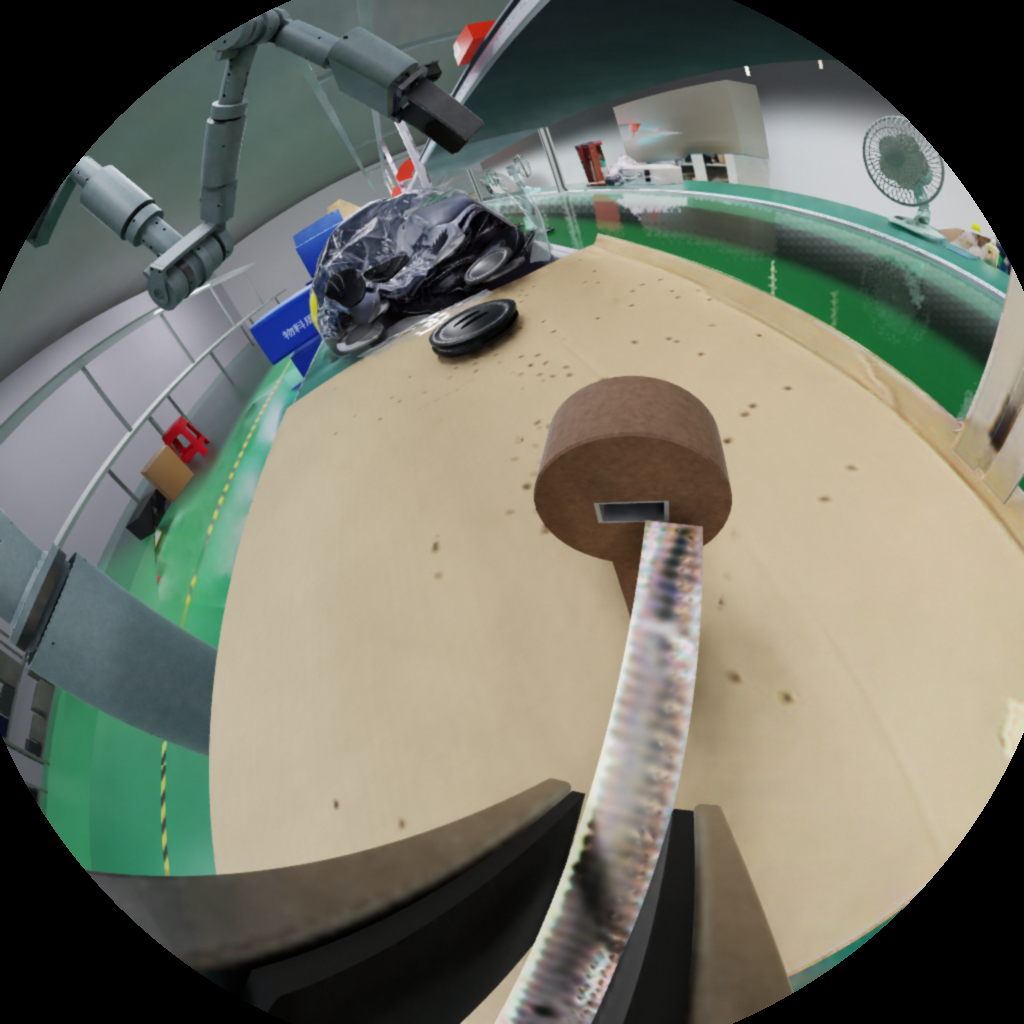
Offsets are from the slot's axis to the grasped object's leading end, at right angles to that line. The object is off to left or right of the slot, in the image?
Right
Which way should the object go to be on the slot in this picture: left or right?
left
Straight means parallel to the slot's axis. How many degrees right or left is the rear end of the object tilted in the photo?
5° left.
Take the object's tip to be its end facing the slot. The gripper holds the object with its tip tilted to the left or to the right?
The tip is tilted to the right.
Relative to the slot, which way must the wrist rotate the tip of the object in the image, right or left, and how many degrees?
Left, 5 degrees
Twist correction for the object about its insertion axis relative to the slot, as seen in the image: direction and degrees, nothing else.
clockwise 2°
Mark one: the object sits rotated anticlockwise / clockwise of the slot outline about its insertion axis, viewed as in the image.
anticlockwise
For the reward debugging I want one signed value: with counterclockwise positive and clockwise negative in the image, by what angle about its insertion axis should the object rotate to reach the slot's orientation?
-2°
